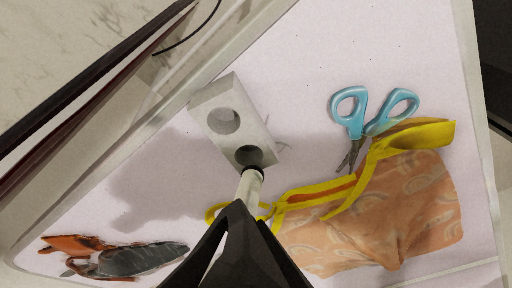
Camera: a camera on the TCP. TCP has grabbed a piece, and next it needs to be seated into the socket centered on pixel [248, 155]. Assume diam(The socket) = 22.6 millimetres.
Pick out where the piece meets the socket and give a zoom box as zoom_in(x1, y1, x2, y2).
zoom_in(180, 110, 300, 230)
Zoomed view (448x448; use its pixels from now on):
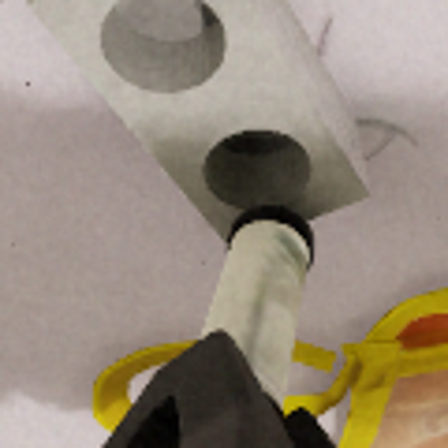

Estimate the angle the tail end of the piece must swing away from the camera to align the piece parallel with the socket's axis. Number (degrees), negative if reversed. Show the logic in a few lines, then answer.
If it were straight, the piece would be seen about 47° from end-on
It's seen about 37° from end-on
Its tail end leans 47 - 37 = 10° towards the camera, so its leading end points away from the camera
Answer: 10

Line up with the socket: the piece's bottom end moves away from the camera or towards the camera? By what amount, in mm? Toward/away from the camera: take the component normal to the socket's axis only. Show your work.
Leading end at (272, 240), socket at (257, 171)
Gap along the axis ≈ 5.4 mm
Pushed straight in, it lands at (271, 221)
Its miss has a component of 50.7 px away from the camera
Scale that way ≈ 3.38 px/mm
Offset = 50.7 / 3.38 = 15.0 mm
Answer: Towards, 15.0 mm

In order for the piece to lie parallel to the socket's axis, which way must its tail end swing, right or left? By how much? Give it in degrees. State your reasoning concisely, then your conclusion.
Leading end at (272, 240)
30 mm back along its center line: (251, 339)
If it were straight, that would be at (280, 361)
The difference has a component of 27.9 px left
At about 5.49 px/mm, that's 27.9 / 5.49 = 5.1 mm
Its tail end leans asin(5.1 / 30) = 10° that way, so its leading end points right
Answer: Right, 10°

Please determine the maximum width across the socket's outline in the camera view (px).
109 px

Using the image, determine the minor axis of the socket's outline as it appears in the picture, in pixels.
80 px

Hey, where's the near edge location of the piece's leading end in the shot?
(272, 203)

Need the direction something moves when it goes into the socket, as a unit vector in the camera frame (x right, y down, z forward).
[-0.06, -0.63, 0.77]
